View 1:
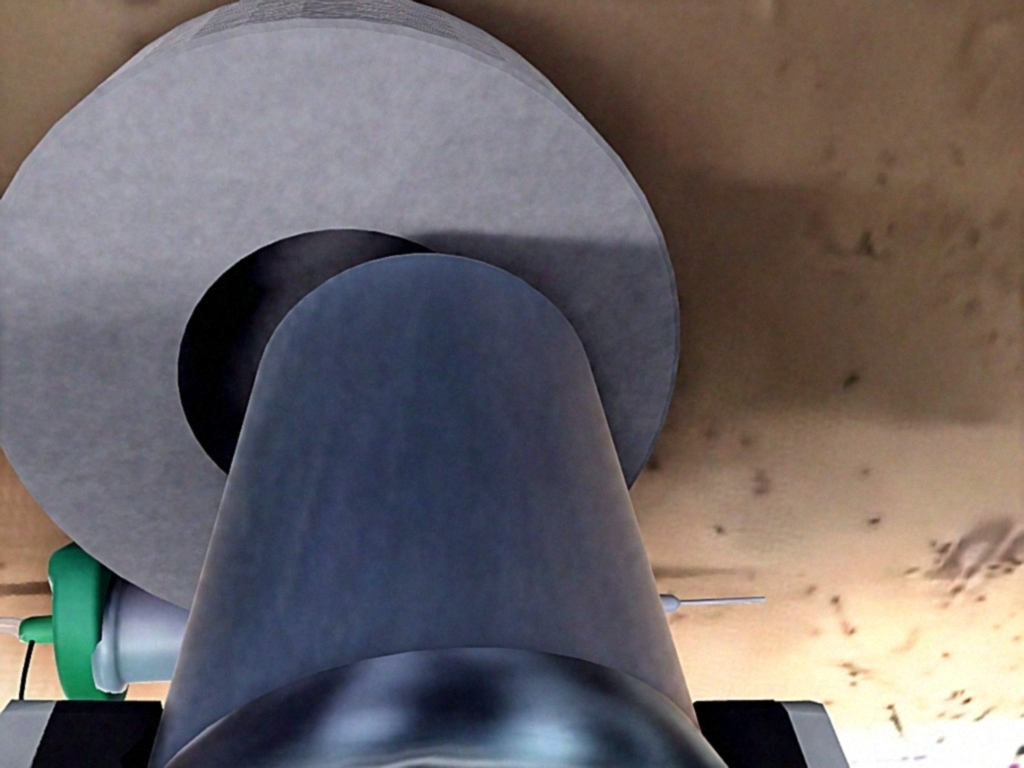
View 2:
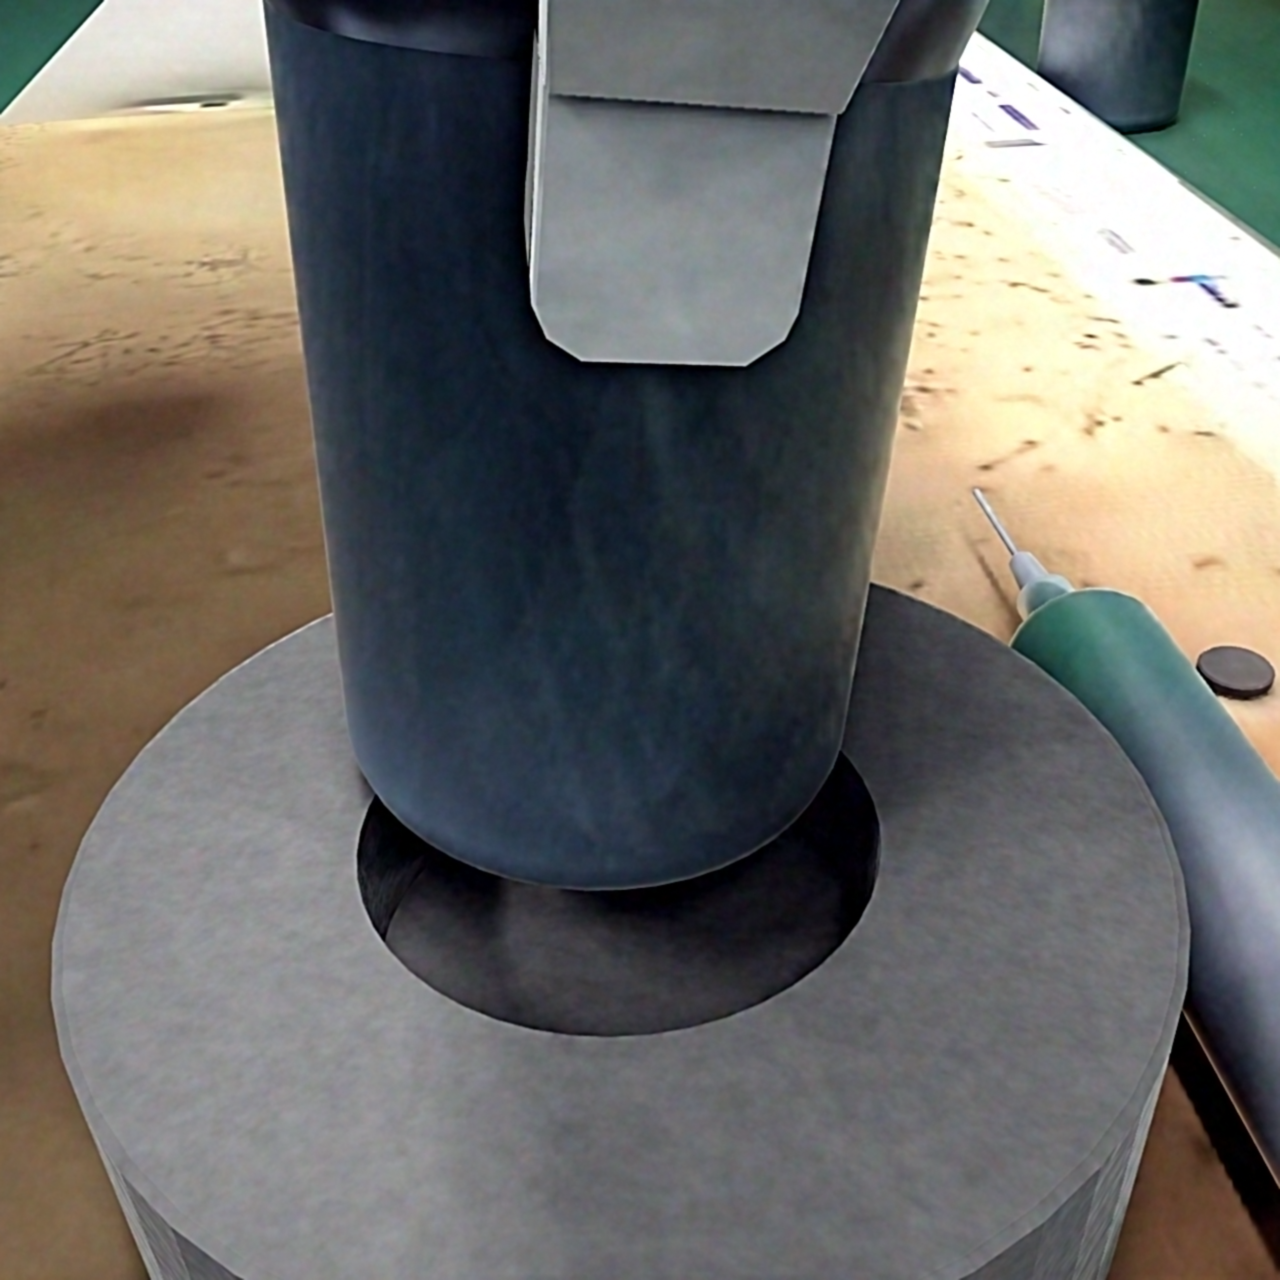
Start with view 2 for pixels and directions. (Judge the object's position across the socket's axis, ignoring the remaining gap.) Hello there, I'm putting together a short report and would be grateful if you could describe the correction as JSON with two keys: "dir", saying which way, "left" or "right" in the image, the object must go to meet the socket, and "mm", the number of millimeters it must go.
{"dir": "right", "mm": 1.9}
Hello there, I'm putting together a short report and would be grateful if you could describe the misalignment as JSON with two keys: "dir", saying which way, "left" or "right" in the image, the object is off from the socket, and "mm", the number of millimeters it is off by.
{"dir": "left", "mm": 1.9}
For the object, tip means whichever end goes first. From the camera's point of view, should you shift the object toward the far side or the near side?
The near side
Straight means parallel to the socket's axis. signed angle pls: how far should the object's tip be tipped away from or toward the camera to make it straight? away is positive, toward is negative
-3°
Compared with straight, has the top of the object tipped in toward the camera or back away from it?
It has tipped 3 degrees in toward the camera.
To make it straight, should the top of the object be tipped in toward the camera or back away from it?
It should be tipped 3 degrees back away from the camera.
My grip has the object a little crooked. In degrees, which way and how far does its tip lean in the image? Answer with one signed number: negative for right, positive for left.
4°
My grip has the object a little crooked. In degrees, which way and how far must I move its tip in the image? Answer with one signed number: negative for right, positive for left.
-4°
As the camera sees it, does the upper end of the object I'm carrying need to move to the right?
No
